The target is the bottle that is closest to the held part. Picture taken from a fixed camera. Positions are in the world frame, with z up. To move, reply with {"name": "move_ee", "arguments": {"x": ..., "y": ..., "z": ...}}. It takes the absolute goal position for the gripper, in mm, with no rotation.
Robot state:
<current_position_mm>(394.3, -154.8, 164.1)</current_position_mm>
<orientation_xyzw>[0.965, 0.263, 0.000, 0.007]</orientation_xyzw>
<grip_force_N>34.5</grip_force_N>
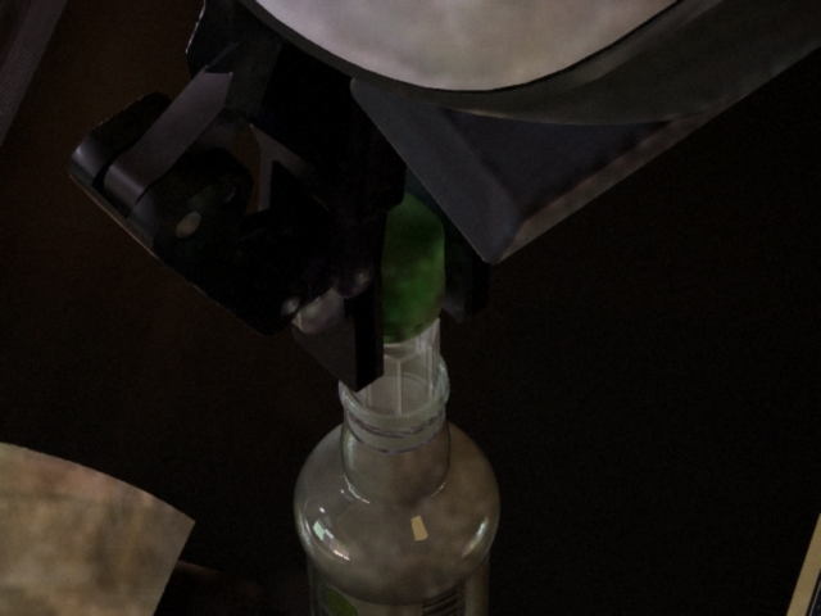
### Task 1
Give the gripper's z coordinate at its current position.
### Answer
164.1

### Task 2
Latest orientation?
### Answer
[0.965, 0.263, 0.000, 0.007]

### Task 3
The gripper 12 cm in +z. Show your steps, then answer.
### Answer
Now at (394.3, -154.8, 164.1)
Move by (0.0, 0.0, 120.0)
x: 394.3 + 0.0 = 394.3
y: -154.8 + 0.0 = -154.8
z: 164.1 + 120.0 = 284.1
=> {"name": "move_ee", "arguments": {"x": 394.3, "y": -154.8, "z": 284.1}}
